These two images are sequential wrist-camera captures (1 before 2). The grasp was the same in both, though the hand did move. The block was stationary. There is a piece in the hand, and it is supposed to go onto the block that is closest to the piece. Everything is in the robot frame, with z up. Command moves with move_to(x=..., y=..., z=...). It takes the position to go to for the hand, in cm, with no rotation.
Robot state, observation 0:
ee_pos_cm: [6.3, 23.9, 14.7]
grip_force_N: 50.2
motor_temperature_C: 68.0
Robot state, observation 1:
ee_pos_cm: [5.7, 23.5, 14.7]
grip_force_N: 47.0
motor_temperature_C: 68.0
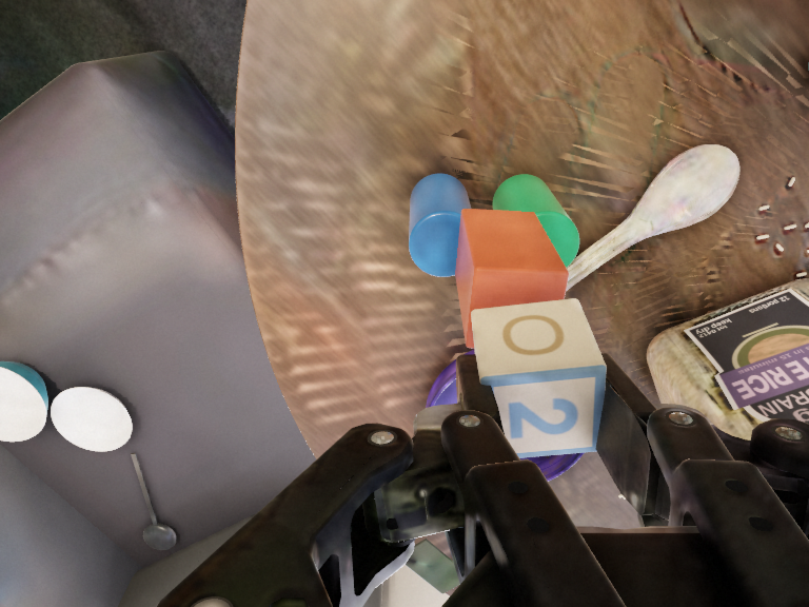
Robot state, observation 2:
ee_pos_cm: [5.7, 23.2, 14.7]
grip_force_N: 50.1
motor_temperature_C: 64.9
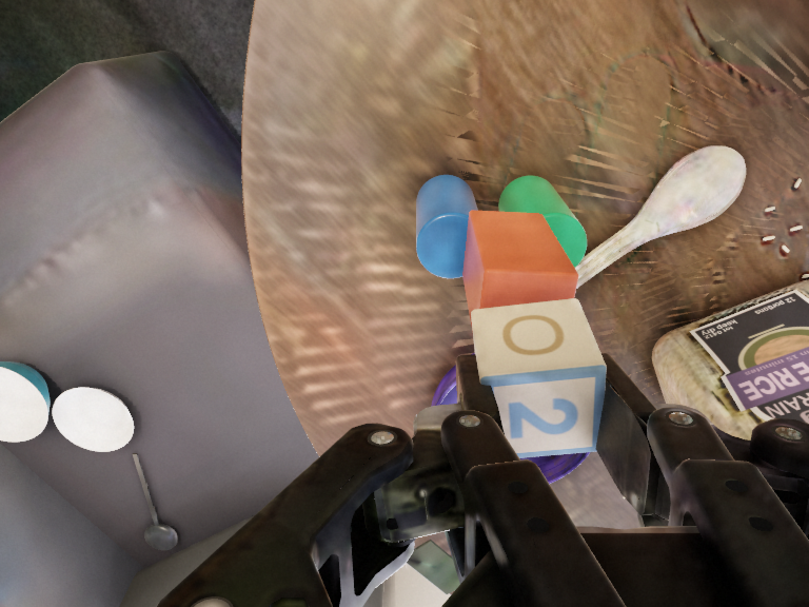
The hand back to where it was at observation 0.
move_to(x=6.3, y=23.9, z=14.7)
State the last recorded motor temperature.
64.9 C
